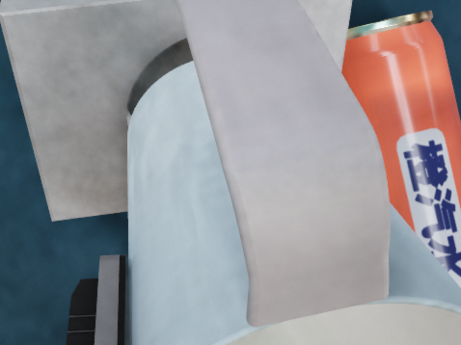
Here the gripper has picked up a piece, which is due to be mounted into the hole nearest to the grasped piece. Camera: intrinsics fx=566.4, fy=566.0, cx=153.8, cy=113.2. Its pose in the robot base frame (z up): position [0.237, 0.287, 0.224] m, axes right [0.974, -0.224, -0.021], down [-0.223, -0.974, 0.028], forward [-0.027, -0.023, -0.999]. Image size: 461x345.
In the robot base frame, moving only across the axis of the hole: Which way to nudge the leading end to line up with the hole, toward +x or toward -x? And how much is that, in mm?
+x, 2.8 mm
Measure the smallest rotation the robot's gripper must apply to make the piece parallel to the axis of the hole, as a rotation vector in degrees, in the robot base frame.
[1, -1, -1]
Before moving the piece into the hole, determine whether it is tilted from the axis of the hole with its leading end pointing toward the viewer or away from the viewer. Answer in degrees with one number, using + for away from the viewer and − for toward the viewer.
1
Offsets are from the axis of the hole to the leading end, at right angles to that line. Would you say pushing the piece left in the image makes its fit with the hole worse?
Yes
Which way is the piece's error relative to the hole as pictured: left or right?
Left
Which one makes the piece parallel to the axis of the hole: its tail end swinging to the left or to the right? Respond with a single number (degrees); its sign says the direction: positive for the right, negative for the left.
-1
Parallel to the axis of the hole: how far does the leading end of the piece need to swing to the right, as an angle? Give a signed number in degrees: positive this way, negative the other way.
1
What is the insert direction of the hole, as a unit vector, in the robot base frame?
[0.00, 0.58, -0.81]
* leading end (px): (213, 129)
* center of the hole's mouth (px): (215, 109)
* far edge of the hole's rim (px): (235, 170)
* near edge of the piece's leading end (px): (190, 59)
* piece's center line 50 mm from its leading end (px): (251, 232)
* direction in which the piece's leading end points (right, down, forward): [-0.13, -0.57, 0.81]
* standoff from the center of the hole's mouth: 9.8 mm
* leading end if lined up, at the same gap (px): (221, 125)
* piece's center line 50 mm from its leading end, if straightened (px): (248, 234)
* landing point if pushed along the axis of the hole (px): (208, 113)
